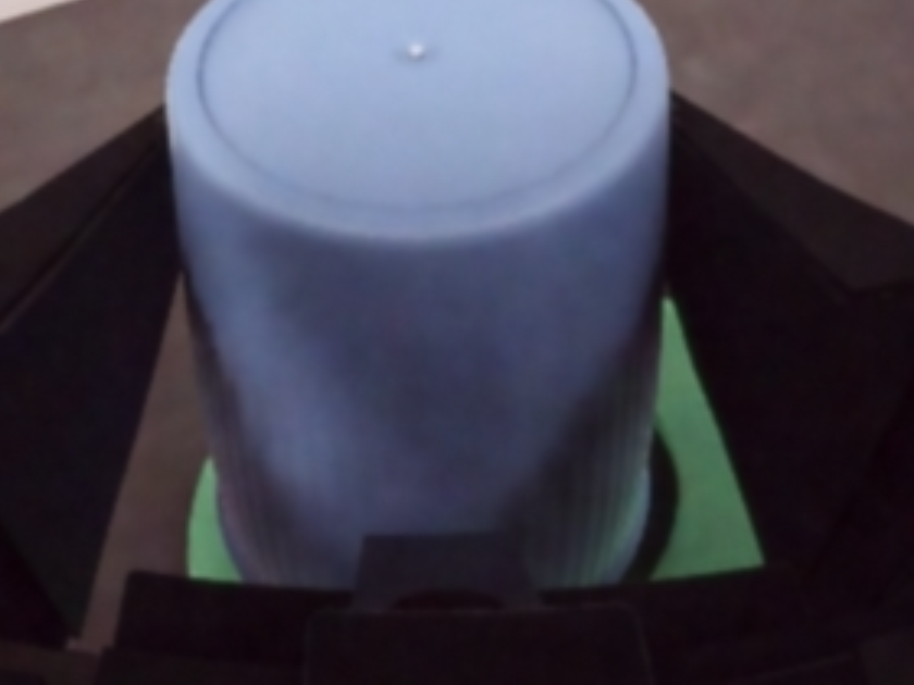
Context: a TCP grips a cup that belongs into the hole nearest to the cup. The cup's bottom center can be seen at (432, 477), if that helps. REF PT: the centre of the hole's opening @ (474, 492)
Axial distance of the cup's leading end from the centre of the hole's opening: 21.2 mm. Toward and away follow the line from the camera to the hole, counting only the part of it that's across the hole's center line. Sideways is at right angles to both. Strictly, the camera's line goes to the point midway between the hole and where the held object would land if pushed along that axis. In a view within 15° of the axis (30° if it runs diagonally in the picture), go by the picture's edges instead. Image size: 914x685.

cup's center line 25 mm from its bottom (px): (429, 417)
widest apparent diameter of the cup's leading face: 430 px
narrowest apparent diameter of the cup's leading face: 360 px
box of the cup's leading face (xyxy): [217, 314, 648, 674]
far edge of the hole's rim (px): (404, 359)
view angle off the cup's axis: 26.2°
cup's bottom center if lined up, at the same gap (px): (452, 448)
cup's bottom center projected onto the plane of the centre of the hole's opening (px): (455, 519)
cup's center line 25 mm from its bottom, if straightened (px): (398, 415)

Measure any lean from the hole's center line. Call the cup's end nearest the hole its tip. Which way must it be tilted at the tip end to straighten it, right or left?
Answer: right

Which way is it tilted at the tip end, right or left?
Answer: left

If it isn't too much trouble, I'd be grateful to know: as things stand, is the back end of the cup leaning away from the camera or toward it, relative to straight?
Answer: Toward

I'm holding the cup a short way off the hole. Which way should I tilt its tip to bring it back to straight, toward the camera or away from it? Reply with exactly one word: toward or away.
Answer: toward

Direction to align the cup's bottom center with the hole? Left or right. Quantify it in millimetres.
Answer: 6.2 mm right

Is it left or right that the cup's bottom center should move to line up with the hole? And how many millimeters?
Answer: 6.2 mm right

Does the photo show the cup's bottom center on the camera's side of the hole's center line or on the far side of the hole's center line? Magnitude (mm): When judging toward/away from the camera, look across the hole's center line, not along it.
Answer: 4.2 mm to the camera's side

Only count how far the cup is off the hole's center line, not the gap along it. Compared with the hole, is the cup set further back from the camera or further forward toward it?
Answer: Further forward
